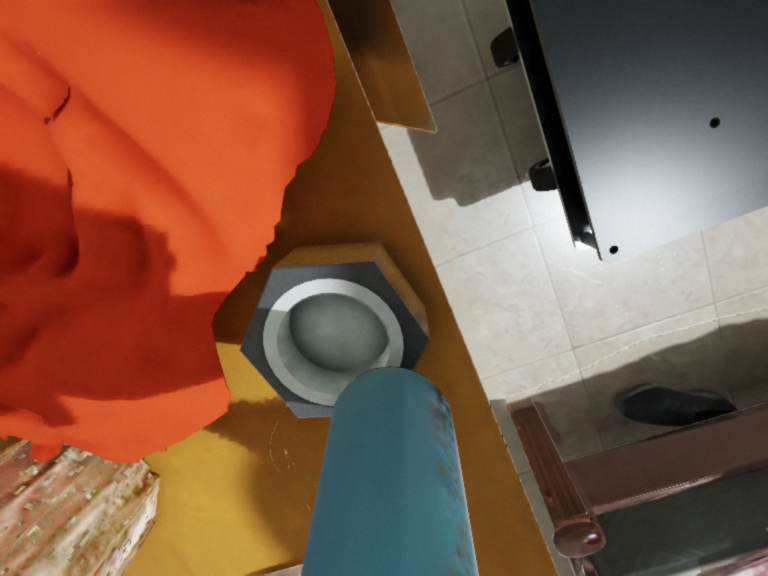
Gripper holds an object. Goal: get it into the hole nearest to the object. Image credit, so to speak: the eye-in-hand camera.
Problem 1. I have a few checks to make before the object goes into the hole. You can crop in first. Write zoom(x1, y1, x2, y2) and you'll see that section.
zoom(180, 186, 570, 576)
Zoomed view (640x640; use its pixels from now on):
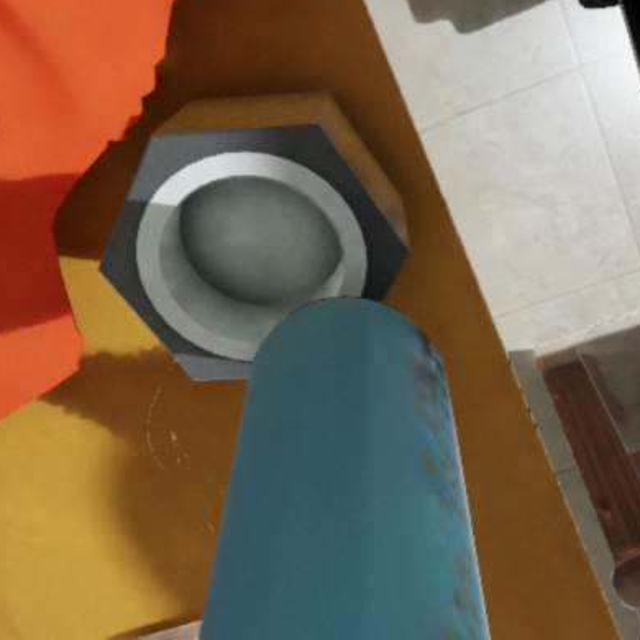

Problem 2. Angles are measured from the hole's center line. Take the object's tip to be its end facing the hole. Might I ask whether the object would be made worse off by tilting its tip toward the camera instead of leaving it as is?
Yes

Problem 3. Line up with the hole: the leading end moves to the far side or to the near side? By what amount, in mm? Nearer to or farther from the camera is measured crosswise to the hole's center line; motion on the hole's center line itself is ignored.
Near side, 8.4 mm

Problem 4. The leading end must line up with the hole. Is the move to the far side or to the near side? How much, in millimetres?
Near side, 8.4 mm

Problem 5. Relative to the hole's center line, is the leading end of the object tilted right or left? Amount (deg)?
Left, 2°

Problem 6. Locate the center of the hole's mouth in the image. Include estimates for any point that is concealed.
[251, 262]

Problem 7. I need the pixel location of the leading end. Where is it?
[347, 364]

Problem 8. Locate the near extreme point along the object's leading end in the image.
[364, 295]

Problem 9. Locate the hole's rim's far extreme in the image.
[238, 341]

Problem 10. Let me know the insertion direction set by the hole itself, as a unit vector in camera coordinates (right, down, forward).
[0.04, -0.32, 0.95]

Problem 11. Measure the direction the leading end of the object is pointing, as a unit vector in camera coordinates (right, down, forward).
[0.03, -0.42, 0.91]

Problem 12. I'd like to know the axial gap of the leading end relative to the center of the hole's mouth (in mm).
23.2 mm

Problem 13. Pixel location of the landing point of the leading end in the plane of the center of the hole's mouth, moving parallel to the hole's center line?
[349, 310]

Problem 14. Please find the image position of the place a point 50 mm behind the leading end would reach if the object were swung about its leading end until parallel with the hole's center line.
[339, 560]
